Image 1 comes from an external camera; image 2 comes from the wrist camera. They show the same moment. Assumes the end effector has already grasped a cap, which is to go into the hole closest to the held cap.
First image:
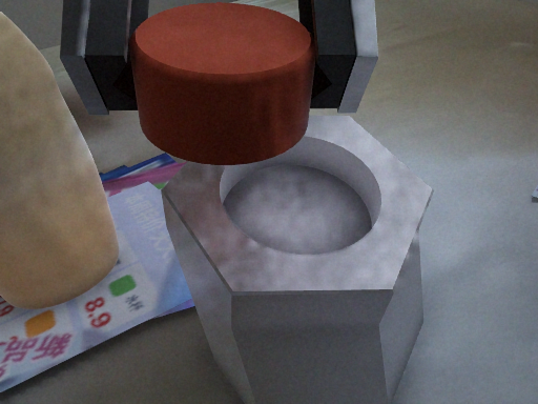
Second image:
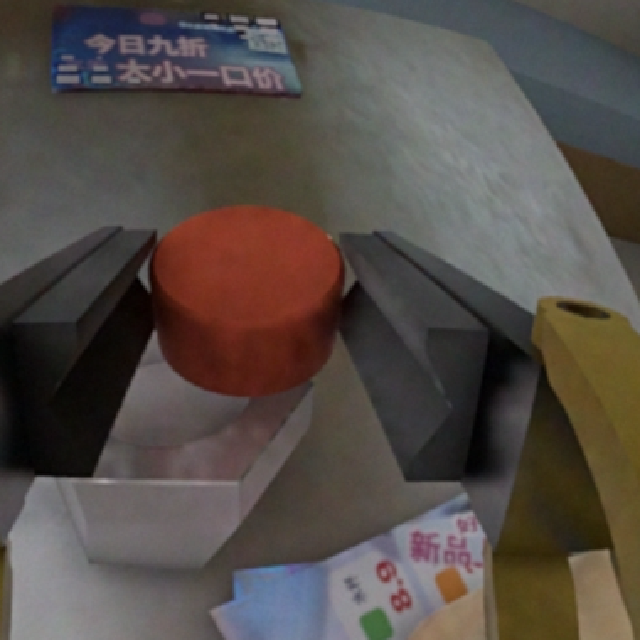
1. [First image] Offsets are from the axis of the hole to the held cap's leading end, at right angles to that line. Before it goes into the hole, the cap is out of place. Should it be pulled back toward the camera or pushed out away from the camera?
Pulled back
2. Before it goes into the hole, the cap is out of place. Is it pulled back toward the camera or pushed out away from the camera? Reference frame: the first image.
Pushed out
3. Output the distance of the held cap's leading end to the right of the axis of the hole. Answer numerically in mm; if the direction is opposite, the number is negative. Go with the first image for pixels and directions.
-20.4
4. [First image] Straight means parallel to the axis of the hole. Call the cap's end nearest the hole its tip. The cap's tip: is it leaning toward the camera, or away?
toward
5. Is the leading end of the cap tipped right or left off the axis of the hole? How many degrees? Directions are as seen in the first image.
0.7° right
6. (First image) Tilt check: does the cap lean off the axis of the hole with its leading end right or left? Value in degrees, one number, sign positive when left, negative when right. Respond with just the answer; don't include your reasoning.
-0.7
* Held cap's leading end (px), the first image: x=225, y=115
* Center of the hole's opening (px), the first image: x=300, y=188
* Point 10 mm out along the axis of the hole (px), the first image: x=304, y=161
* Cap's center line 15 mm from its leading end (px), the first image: x=224, y=55
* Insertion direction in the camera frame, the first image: [-0.06, 0.67, 0.74]
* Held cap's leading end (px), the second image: x=246, y=327
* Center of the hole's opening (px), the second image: x=167, y=381
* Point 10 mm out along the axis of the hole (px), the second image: x=163, y=351
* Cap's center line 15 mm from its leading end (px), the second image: x=246, y=275
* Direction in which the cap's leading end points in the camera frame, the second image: [0.00, 0.61, 0.79]
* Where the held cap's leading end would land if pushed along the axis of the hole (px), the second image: x=246, y=394
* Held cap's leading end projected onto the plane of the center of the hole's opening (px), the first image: x=225, y=176
